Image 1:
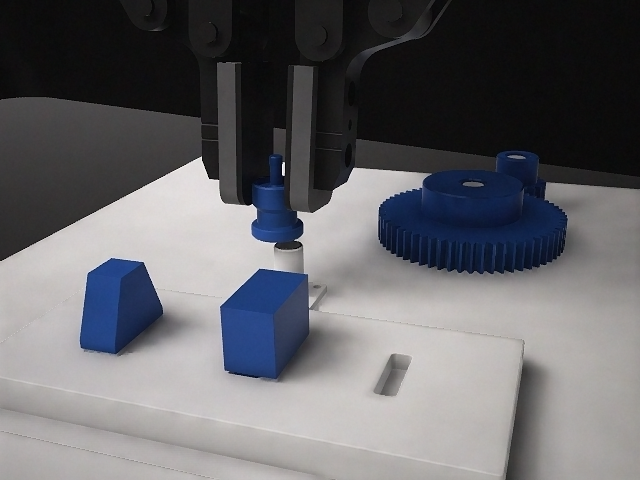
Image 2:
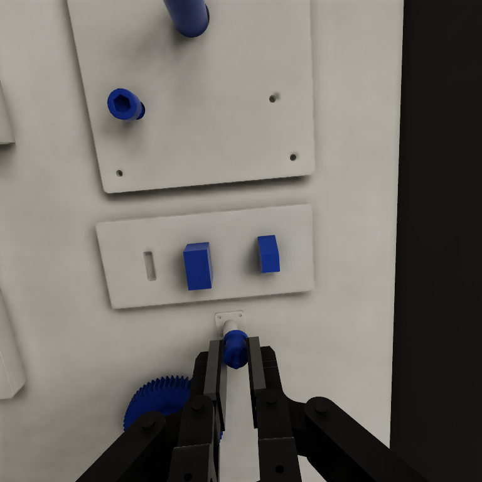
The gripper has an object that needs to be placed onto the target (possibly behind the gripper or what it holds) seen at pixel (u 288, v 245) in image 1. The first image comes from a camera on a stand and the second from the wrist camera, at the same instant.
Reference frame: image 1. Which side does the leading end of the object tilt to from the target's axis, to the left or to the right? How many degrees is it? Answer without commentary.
1 degree left
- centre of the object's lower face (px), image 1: (277, 234)
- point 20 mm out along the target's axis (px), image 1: (286, 175)
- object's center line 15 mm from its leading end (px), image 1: (276, 182)
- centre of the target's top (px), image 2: (230, 338)
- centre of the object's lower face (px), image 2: (236, 341)
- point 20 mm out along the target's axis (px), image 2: (230, 359)
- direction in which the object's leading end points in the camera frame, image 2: [-0.02, -0.26, 0.97]
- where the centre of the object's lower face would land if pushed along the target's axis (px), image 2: (235, 338)
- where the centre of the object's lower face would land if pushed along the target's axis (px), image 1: (277, 243)
